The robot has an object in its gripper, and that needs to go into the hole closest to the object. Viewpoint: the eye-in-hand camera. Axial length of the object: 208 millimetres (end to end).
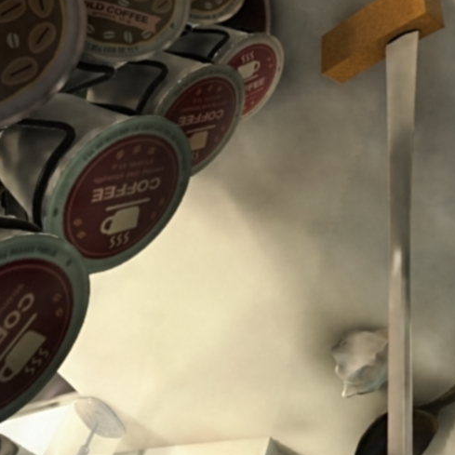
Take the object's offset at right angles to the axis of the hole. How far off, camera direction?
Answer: 2 mm too close to the camera.
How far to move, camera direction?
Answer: 2 mm away from the camera.
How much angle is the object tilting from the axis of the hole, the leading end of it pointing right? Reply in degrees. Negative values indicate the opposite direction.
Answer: 1
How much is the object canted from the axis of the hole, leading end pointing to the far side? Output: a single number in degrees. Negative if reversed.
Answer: 0
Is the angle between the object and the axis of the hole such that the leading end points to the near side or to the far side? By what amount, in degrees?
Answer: 0°
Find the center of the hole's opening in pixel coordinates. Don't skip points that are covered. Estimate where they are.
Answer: (401, 37)
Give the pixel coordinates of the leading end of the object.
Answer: (401, 37)
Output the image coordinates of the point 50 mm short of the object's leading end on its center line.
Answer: (407, 135)
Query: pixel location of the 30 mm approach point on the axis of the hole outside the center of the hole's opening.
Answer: (406, 92)
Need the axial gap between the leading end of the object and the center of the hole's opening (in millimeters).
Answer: 1 mm
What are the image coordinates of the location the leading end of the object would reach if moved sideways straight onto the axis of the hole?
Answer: (401, 40)
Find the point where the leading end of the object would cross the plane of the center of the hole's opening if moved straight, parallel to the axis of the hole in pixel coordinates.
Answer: (400, 35)
